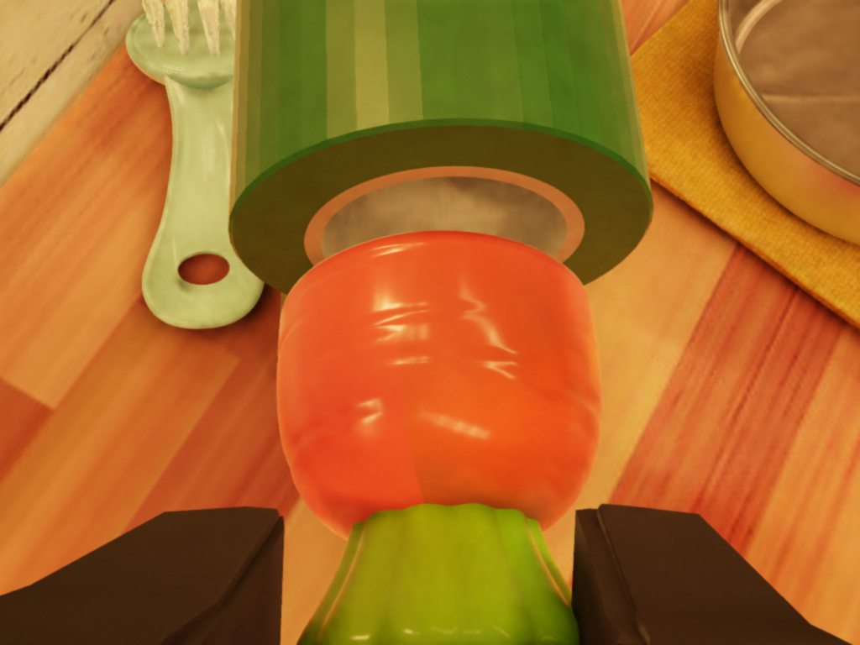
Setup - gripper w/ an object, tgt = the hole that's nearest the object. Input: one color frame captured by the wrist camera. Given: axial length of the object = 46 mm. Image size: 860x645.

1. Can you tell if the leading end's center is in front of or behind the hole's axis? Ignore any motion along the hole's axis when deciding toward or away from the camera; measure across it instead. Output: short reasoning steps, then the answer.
Leading end at (432, 319), hole at (441, 242)
Gap along the axis ≈ 22.7 mm
Pushed straight in, it lands at (423, 155)
Its miss has a component of 87.0 px toward the viewer
Scale that way ≈ 3.51 px/mm
Offset = 87.0 / 3.51 = 24.8 mm
=> In front
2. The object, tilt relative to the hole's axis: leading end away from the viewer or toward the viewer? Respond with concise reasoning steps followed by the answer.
If it were straight, the object would be seen about 68° from end-on
It's seen about 60° from end-on
Its rear end leans 68 - 60 = 8° toward the viewer, so its leading end points away from the viewer
=> Away
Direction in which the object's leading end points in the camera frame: [-0.04, -0.87, 0.50]
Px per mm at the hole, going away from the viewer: 3.0
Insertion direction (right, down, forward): [-0.05, -0.93, 0.37]
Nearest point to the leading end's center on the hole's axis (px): (450, 383)
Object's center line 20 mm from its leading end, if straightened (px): (441, 486)
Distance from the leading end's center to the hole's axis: 24.9 mm
